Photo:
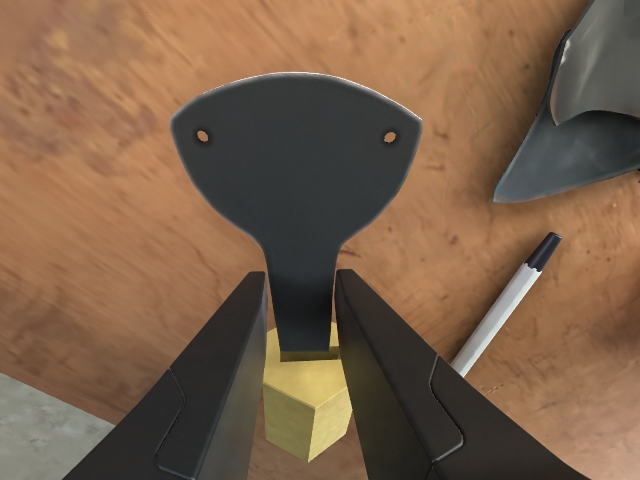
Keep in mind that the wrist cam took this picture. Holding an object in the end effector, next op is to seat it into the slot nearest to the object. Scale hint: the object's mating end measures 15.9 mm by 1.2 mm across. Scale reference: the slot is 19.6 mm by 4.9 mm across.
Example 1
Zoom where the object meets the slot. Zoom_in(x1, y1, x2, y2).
zoom_in(160, 160, 480, 480)
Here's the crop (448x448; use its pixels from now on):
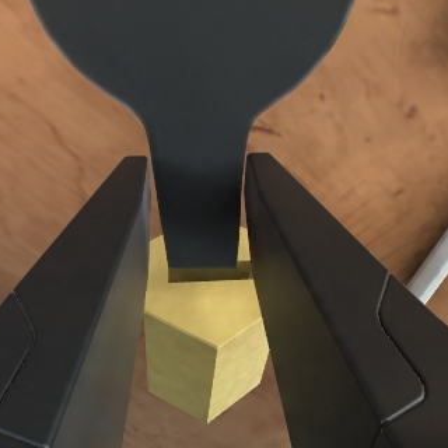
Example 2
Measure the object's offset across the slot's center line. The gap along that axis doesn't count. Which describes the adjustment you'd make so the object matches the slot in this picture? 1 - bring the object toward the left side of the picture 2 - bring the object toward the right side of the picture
2
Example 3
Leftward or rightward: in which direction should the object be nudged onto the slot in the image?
Rightward
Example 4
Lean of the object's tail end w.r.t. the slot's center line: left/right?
left
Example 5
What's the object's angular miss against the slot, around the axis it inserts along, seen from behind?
6.5 degrees clockwise
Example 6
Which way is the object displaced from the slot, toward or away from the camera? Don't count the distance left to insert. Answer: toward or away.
toward
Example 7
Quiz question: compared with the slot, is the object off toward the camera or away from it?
Toward it
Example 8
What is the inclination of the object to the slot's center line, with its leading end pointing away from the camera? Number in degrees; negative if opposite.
-6.9
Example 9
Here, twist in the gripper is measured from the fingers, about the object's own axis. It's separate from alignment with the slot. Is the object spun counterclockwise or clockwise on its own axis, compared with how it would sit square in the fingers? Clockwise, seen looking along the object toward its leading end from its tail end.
clockwise
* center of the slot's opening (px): [211, 271]
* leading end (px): [202, 266]
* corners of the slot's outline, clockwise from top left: [168, 263], [252, 260], [255, 279], [168, 283]
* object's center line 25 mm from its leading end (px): [198, 172]
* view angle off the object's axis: 40.2 degrees
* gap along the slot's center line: 9.3 mm
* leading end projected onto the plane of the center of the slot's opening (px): [200, 289]
